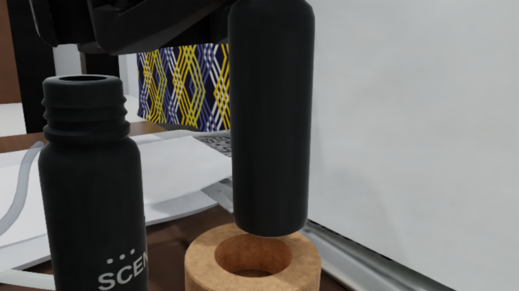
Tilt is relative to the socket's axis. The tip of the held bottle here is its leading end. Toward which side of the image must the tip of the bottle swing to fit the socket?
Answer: Left

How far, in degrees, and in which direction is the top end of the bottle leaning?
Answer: 2° to the left

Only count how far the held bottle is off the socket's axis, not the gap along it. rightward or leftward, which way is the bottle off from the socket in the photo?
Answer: rightward

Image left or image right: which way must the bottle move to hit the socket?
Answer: Image left

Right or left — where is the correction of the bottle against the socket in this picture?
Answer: Left

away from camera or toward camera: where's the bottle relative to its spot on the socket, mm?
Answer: away from camera, 3 mm

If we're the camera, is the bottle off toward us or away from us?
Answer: away from us
